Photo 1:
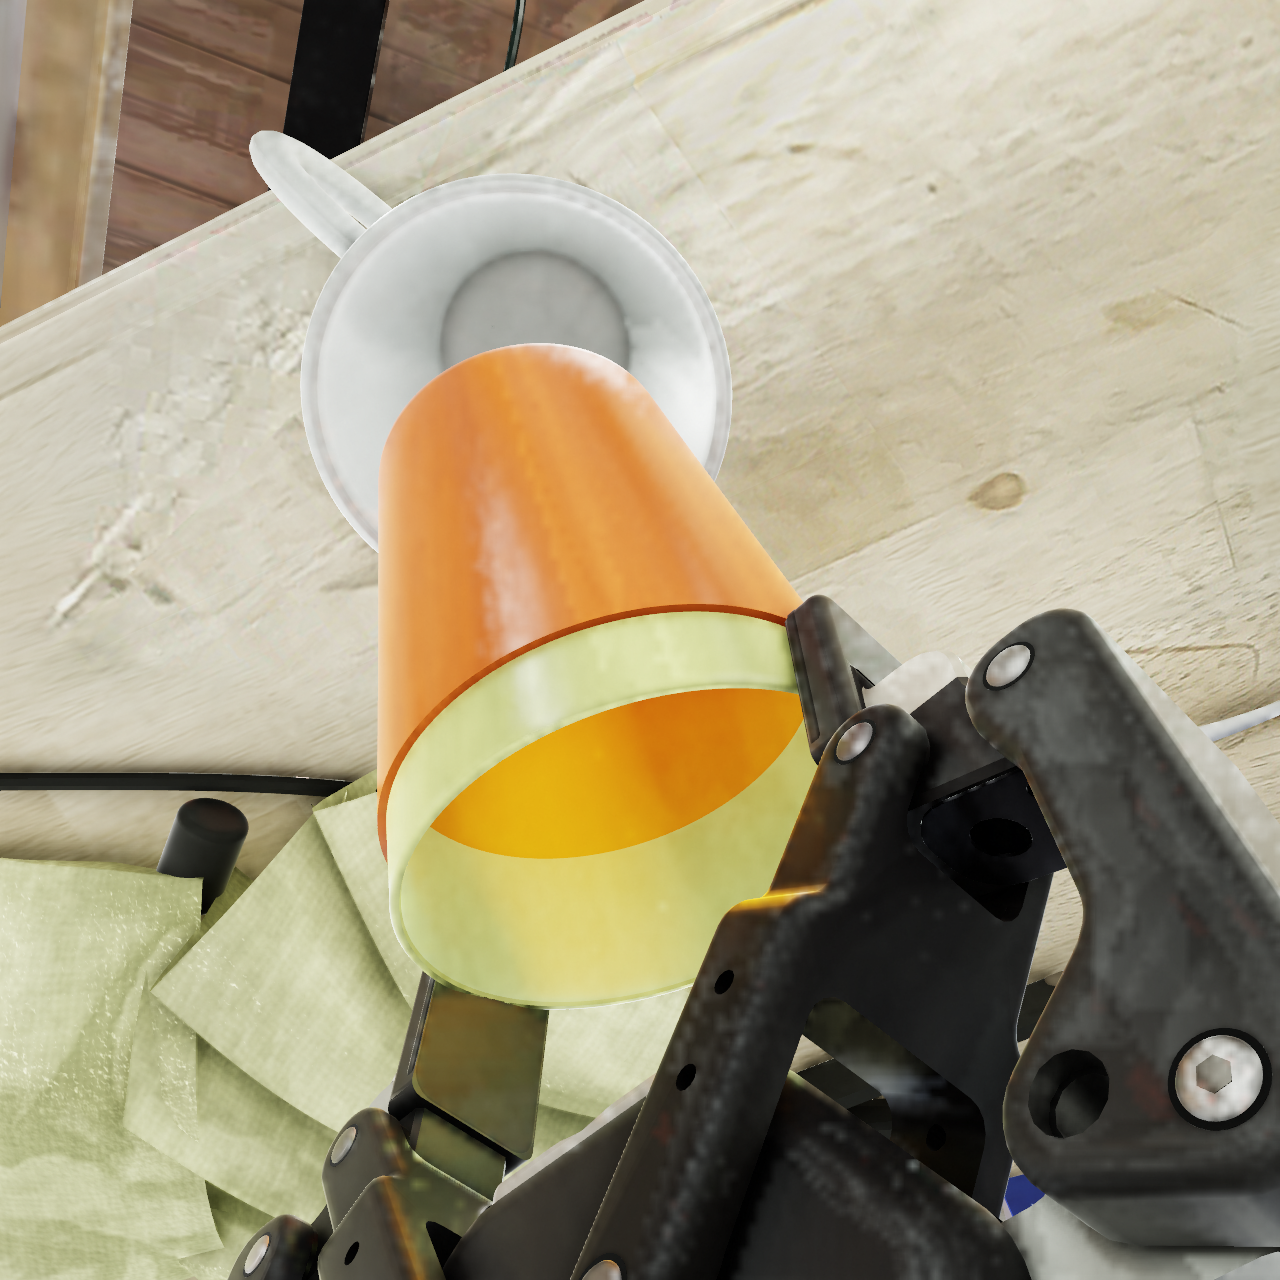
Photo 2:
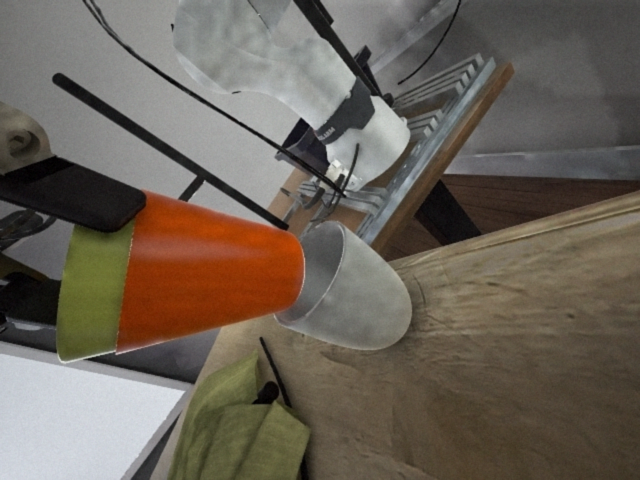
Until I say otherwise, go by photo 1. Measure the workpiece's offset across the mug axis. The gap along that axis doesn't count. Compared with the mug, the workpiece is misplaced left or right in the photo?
Right

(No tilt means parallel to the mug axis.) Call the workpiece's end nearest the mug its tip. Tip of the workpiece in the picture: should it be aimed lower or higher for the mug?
lower

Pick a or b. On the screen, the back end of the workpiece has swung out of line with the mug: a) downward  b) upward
a

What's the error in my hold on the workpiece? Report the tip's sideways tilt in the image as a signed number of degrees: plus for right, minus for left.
-12°

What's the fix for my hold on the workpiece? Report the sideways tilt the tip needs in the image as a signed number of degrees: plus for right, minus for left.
12°

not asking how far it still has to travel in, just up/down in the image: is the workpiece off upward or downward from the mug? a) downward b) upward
a
